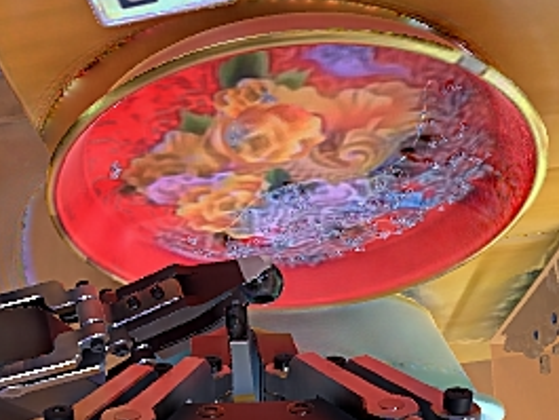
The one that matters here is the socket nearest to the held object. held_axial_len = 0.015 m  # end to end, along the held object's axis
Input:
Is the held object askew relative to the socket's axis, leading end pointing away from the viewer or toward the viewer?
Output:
toward
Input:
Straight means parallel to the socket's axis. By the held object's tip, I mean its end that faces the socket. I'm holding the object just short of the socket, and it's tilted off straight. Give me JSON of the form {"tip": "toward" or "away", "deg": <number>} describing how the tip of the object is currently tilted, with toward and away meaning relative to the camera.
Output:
{"tip": "toward", "deg": 13}
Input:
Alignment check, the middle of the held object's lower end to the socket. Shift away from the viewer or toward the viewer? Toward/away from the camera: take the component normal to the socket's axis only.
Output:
away
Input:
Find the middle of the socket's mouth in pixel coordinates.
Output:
x=262, y=299
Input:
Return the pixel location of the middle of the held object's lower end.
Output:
x=235, y=300
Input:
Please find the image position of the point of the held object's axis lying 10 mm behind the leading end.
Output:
x=236, y=328
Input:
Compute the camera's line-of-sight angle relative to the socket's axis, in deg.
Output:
68
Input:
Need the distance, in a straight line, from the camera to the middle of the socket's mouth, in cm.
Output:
25.2 cm
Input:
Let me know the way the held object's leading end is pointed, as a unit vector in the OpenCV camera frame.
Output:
[-0.03, -0.94, 0.33]
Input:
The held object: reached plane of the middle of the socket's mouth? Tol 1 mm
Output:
no
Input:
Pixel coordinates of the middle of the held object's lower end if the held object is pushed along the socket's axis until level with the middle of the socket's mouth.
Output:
x=235, y=283
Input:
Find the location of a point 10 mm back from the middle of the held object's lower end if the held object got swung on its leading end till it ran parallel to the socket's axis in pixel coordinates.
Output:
x=236, y=326
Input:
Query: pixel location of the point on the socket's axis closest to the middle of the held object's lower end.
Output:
x=263, y=316
